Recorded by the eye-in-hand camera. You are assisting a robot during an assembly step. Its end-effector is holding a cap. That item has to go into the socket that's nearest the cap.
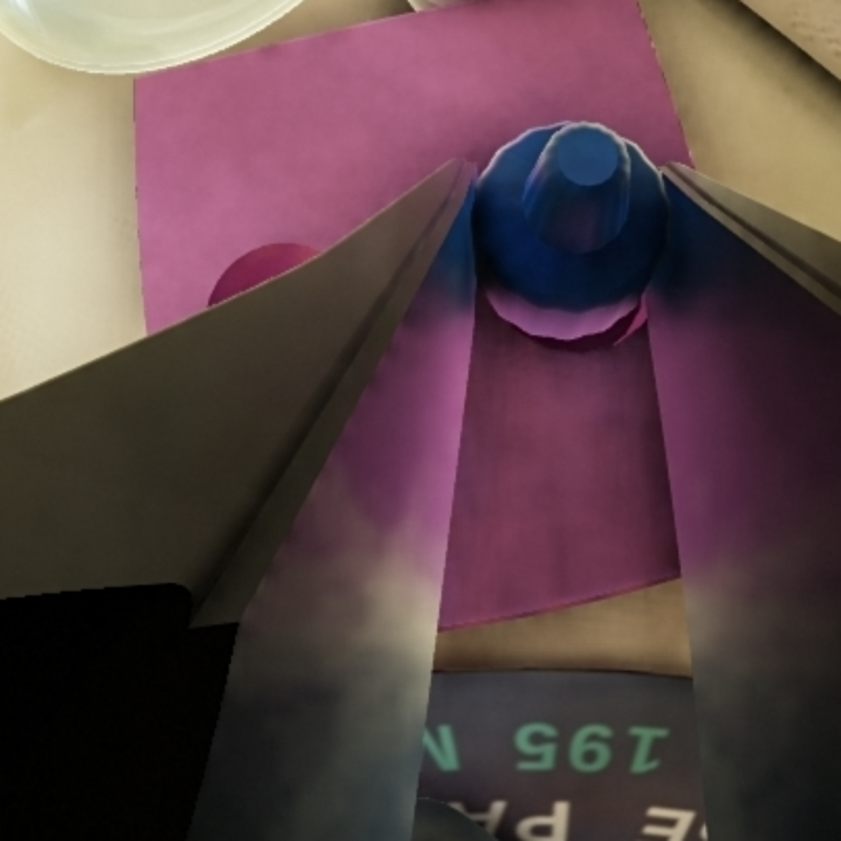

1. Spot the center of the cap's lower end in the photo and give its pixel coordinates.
(563, 248)

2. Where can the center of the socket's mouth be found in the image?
(576, 264)

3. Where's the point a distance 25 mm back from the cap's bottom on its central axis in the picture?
(584, 170)

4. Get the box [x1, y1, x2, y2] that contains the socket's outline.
[486, 179, 664, 353]

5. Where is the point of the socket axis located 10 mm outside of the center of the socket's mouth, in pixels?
(582, 248)

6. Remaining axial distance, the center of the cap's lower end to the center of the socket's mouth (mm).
Unclear when looking along the axis: probably 0 to 11 mm. A side view would settle it.

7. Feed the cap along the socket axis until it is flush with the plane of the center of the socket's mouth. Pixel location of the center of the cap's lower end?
(559, 262)

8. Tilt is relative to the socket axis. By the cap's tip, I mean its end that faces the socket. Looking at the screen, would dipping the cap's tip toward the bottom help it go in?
No

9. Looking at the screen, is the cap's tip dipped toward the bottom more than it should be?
Yes

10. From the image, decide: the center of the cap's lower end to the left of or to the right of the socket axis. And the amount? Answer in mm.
left, 2.0 mm

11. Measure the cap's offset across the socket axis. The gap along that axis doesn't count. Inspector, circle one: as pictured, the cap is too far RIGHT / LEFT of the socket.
Left
